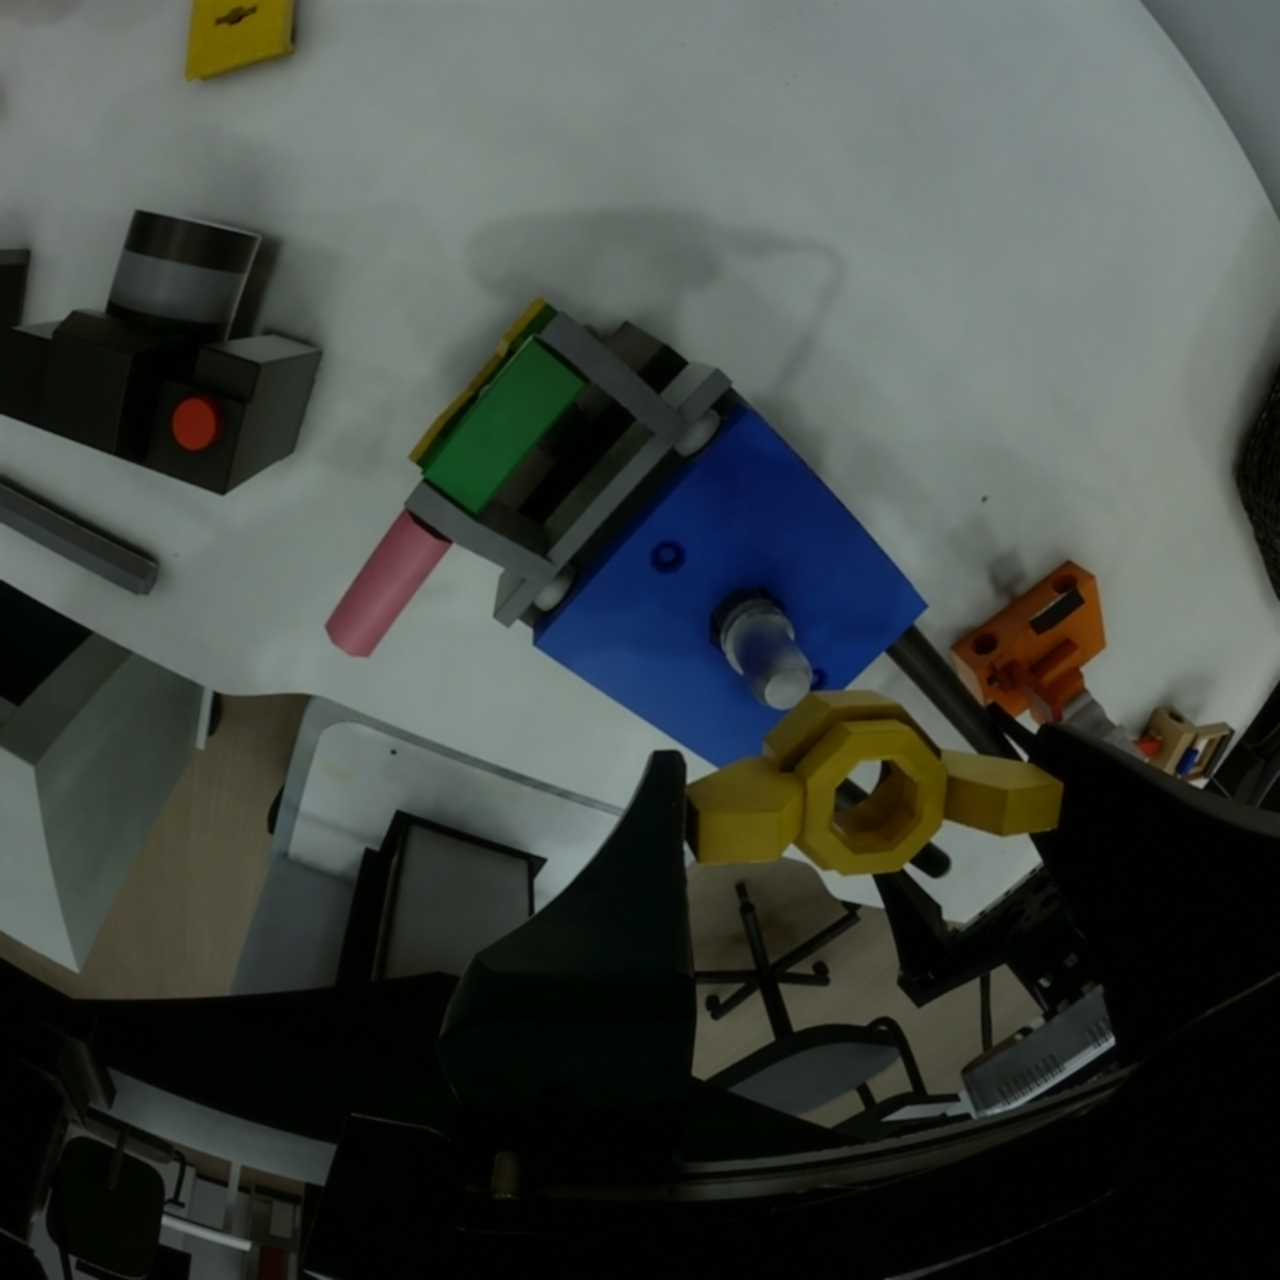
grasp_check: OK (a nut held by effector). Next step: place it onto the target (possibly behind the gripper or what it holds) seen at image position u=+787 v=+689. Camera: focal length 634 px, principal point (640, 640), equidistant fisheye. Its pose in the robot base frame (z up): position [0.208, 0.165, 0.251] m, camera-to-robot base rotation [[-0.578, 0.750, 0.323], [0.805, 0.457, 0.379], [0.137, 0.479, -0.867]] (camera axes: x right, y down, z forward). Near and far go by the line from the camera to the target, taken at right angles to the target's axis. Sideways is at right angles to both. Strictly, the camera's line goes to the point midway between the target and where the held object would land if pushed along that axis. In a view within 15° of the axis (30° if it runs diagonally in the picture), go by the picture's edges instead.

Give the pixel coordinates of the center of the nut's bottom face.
(836, 765)
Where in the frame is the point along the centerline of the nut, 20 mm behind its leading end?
(865, 793)
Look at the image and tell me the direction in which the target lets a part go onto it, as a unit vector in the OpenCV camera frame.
[-0.14, -0.48, 0.87]
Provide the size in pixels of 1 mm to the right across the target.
4.0
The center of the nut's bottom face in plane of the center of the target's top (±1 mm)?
No
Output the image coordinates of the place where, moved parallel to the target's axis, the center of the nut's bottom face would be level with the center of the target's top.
(798, 701)
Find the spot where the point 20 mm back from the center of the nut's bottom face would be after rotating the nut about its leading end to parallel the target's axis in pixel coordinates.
(872, 828)
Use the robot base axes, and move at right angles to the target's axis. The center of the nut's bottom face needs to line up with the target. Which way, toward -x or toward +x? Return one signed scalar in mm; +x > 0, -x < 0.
-1
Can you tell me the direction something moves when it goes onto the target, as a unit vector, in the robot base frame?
[0.00, 0.00, -1.00]
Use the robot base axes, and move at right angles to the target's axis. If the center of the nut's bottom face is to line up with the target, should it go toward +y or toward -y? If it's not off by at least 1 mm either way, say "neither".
-y
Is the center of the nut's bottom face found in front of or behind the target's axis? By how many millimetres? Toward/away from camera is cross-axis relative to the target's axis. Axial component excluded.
5 mm behind
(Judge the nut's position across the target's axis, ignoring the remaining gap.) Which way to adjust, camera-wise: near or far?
Near.
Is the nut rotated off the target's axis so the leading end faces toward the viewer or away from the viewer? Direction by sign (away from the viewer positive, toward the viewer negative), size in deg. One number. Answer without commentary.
25
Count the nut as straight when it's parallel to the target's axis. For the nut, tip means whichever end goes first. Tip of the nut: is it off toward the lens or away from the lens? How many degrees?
Away from the lens, 25°
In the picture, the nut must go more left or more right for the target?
More left
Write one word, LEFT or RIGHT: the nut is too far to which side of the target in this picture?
RIGHT
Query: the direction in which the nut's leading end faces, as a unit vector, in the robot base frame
[0.26, 0.34, -0.90]
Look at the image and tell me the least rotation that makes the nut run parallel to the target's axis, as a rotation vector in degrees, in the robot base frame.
[-20, 15, 0]
